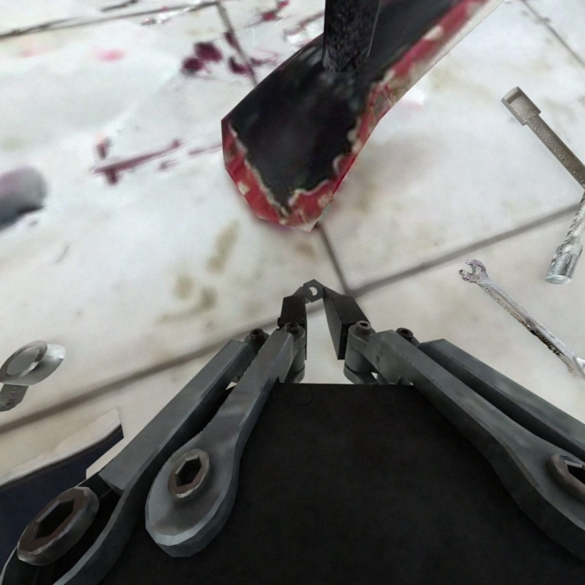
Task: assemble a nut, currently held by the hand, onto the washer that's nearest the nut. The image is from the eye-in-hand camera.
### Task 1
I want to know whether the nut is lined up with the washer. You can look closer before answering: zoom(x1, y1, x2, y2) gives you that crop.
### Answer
zoom(250, 250, 350, 350)
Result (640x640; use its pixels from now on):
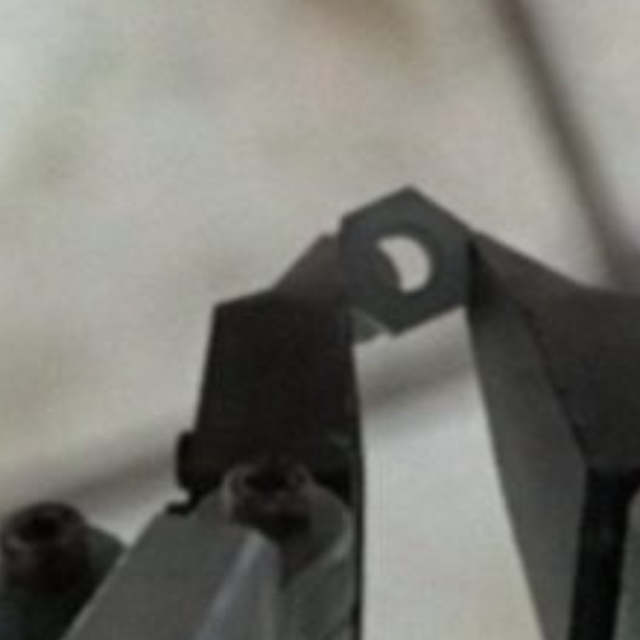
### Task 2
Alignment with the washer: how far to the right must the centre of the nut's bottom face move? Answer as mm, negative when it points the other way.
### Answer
-3.5
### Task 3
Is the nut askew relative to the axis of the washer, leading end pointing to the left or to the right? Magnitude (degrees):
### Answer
right, 3.6°
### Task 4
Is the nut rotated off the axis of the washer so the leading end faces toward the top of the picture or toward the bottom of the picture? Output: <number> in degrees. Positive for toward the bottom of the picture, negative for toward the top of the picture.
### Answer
-4.9
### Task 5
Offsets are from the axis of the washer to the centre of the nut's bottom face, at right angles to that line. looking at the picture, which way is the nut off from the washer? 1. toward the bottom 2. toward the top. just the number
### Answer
1
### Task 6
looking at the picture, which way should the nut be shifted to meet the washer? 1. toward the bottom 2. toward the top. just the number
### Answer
2
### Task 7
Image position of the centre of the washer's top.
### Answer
[347, 288]
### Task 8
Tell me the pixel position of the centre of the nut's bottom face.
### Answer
[398, 267]
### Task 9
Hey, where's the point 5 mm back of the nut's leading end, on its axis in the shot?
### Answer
[402, 262]
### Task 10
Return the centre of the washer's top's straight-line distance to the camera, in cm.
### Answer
15.8 cm
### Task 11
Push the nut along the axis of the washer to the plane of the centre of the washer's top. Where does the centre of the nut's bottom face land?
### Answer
[372, 303]
